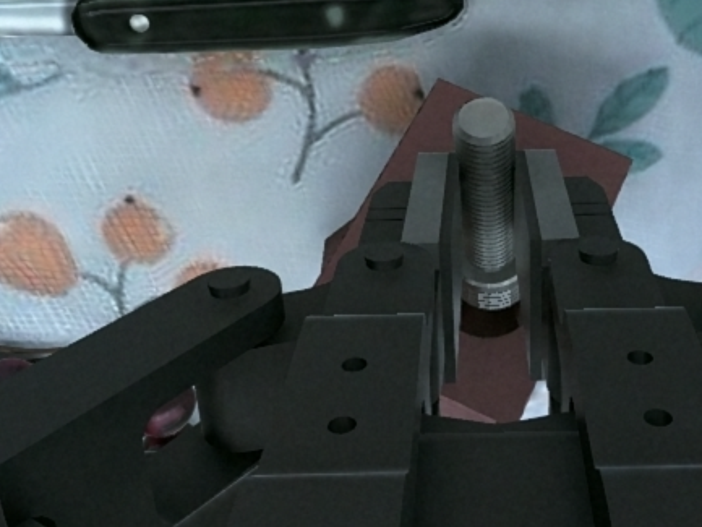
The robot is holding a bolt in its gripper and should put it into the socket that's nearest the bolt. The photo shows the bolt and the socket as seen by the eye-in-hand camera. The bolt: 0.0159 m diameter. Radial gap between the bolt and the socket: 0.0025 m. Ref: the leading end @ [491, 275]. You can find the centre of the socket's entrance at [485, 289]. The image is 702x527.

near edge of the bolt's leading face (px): [483, 311]
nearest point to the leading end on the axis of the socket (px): [489, 274]
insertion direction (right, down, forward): [-0.07, 0.50, 0.86]
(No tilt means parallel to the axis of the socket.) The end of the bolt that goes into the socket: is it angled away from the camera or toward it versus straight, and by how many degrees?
Toward the camera, 3°
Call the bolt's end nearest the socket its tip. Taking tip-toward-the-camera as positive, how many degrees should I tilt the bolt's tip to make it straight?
-3 degrees
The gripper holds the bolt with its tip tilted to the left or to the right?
The tip is tilted to the right.
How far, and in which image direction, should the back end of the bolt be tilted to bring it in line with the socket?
8° to the right
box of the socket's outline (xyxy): [434, 243, 536, 338]
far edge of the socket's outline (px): [495, 244]
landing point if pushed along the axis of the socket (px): [488, 290]
